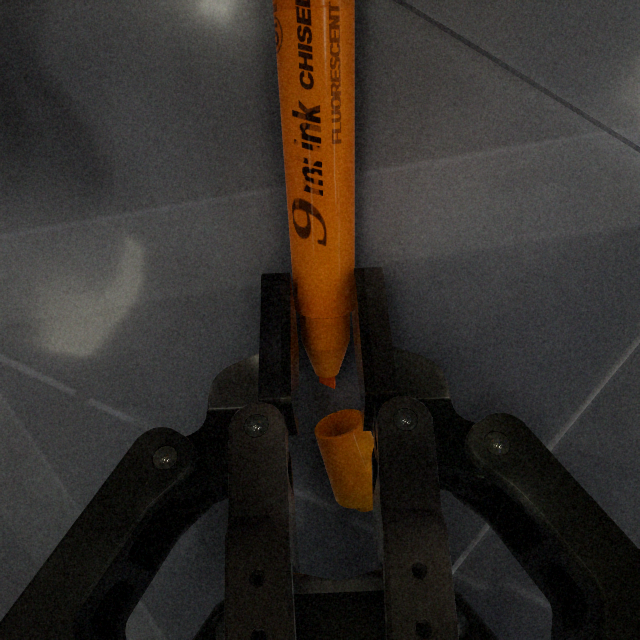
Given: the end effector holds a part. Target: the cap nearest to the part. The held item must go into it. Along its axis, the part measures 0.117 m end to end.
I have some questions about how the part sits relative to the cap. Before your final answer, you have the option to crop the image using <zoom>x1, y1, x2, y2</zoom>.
<zoom>250, 310, 420, 480</zoom>
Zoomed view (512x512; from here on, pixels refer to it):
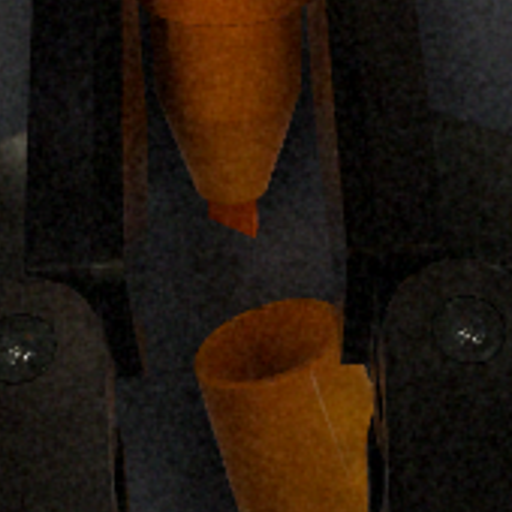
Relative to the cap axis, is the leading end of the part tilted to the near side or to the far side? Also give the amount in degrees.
Far side, 8 deg
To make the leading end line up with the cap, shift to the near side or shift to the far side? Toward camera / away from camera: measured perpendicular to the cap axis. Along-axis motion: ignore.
Near side
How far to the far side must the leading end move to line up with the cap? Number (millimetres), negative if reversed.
-2
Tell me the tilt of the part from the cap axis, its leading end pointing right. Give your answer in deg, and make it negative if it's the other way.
-15
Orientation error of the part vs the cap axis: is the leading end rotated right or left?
Left
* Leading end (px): (239, 232)
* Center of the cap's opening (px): (268, 341)
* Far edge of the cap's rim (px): (257, 311)
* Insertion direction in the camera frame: [0.31, 0.90, 0.31]
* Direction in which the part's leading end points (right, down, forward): [0.04, 0.91, 0.41]
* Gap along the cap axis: 12 mm
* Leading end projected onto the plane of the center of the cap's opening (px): (274, 330)
